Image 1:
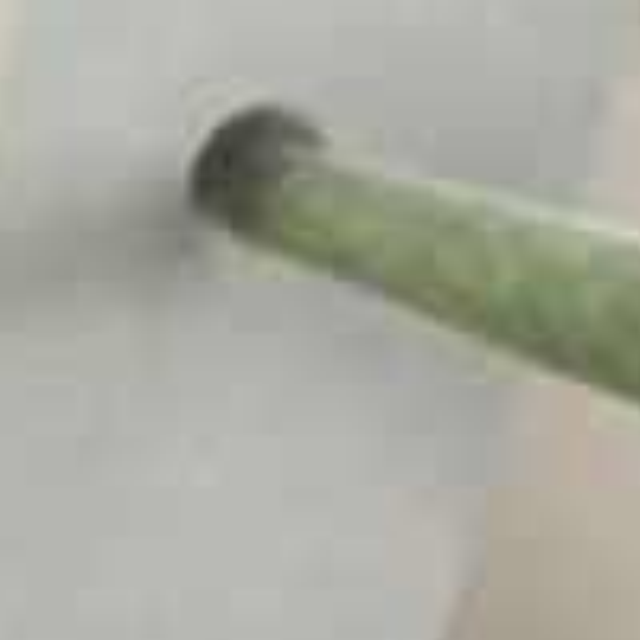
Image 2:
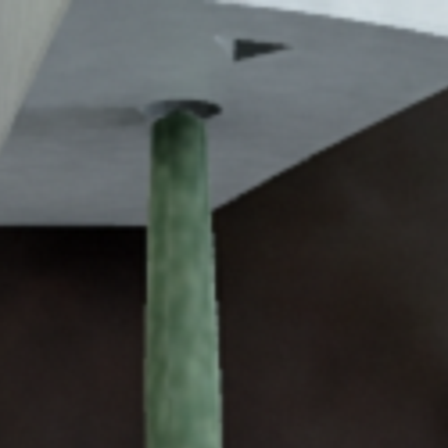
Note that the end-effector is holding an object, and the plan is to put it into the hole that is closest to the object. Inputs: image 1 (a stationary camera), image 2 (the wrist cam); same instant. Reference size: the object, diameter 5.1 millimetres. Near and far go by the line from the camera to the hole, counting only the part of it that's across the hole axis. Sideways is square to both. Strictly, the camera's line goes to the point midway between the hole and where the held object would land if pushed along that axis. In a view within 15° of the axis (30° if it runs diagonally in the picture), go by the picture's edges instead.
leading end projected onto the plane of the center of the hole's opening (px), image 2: [178, 110]
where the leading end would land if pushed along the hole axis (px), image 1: [253, 188]
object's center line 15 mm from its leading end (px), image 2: [181, 302]
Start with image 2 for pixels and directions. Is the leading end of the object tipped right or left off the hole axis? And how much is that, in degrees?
1.2° left
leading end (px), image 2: [178, 114]
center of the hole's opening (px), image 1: [260, 179]
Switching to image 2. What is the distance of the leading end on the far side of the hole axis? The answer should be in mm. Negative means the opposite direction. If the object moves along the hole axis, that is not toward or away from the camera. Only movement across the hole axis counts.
0.3
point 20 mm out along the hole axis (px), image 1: [539, 372]
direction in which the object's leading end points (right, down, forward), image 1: [-0.39, -0.27, 0.88]
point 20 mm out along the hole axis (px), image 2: [180, 370]
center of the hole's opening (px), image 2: [181, 109]
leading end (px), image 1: [257, 190]
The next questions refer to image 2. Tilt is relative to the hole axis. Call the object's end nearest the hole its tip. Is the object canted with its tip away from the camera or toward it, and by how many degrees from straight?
Tip away from the camera, 9.1°
